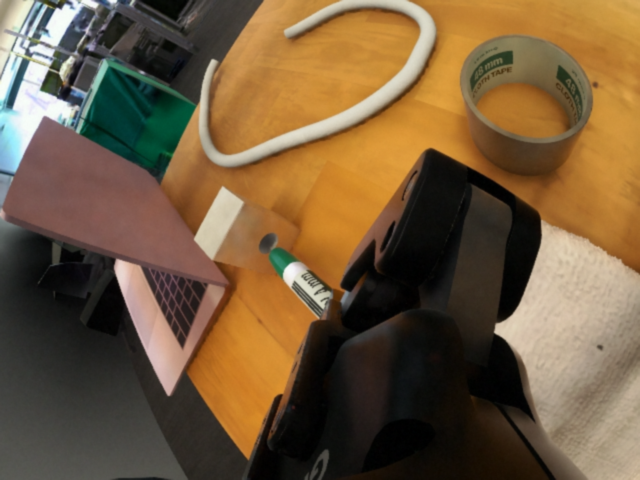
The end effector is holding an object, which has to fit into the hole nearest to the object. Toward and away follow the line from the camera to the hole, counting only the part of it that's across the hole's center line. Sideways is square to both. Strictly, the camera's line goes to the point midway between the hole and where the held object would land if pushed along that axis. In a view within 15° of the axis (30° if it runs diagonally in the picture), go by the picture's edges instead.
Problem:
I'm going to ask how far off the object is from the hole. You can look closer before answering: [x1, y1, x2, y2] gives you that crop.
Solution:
[240, 200, 360, 320]
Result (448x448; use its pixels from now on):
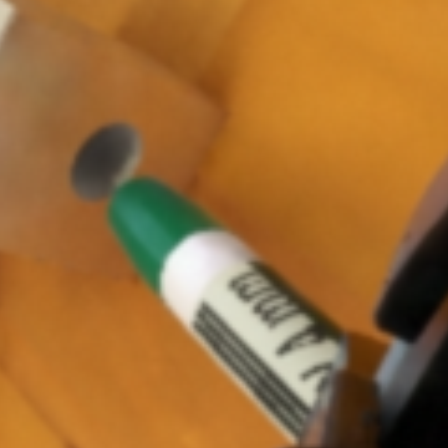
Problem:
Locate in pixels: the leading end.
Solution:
(136, 205)
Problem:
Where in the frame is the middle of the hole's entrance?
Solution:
(106, 162)
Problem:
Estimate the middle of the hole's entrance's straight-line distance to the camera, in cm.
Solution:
23.1 cm
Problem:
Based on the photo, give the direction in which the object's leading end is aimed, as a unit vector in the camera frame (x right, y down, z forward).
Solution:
[-0.47, -0.33, 0.82]
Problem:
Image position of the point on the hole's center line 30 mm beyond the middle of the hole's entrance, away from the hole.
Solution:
(200, 237)
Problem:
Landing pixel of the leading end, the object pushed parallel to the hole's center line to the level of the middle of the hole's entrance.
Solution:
(101, 176)
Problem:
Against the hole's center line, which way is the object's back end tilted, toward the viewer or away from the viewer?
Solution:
toward
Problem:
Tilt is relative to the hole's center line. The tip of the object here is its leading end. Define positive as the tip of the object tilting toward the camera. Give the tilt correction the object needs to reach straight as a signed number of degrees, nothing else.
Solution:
21.4
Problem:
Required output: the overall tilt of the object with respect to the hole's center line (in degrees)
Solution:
21.7
